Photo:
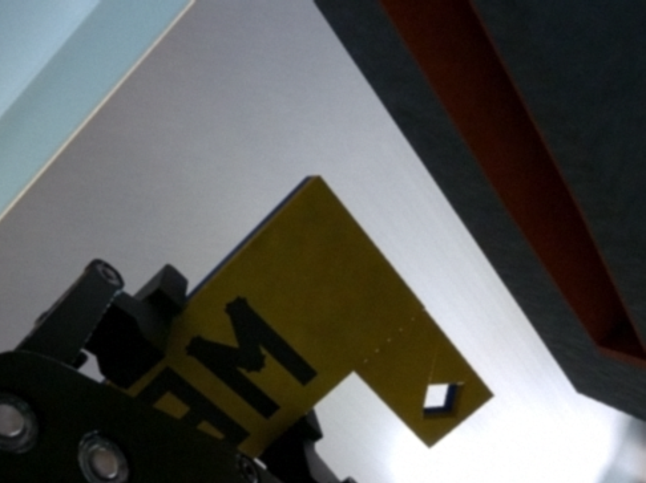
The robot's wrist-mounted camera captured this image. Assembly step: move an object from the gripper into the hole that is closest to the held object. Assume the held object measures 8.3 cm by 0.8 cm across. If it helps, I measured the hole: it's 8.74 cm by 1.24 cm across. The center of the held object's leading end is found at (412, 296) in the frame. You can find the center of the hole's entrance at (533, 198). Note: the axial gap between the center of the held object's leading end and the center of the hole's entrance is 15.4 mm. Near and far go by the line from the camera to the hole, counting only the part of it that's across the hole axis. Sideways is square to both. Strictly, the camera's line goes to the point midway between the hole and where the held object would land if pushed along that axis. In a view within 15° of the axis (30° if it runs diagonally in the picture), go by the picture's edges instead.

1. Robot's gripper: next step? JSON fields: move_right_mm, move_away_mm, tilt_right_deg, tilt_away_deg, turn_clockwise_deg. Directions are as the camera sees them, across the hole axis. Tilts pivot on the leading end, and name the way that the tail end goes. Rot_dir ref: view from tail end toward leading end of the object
{"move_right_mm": 3.1, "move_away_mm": -34.7, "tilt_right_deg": 3, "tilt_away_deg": -3, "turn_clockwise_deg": 1}
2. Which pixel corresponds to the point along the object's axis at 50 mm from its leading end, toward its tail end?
(271, 422)
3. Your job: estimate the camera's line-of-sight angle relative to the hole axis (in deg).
57 degrees
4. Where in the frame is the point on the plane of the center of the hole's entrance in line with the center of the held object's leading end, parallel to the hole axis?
(455, 253)
